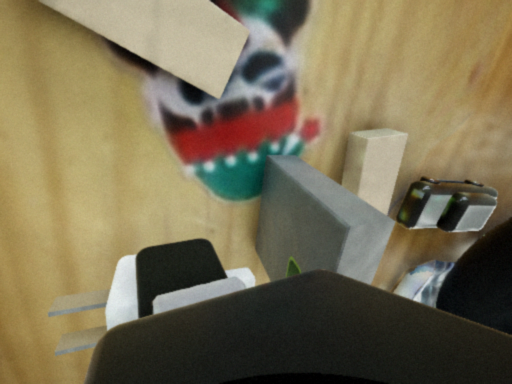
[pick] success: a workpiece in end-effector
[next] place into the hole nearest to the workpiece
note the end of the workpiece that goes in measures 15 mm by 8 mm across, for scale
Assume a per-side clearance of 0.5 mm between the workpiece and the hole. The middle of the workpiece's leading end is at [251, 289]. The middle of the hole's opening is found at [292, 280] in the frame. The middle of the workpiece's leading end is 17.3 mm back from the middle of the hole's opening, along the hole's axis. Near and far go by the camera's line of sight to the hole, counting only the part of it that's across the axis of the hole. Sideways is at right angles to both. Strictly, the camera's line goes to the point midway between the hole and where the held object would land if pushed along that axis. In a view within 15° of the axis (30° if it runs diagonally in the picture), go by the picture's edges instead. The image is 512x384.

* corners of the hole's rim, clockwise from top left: [290, 257], [301, 273], [293, 305], [284, 287]

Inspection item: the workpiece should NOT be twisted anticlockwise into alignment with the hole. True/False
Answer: True

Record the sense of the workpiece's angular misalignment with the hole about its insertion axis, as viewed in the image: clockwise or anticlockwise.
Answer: anticlockwise

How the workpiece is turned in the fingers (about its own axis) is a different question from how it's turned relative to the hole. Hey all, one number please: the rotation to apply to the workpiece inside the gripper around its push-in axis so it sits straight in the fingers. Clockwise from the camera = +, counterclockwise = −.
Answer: 10°

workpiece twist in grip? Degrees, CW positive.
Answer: -10°

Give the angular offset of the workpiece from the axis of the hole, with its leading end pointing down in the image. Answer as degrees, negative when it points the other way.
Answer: -1

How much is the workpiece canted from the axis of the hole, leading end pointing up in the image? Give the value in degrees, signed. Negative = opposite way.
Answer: 1
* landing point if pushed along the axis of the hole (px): [294, 281]

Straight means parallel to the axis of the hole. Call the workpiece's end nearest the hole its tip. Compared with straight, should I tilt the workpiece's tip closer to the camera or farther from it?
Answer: Closer to the camera.

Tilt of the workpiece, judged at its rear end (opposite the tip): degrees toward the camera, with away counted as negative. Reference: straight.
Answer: 4°
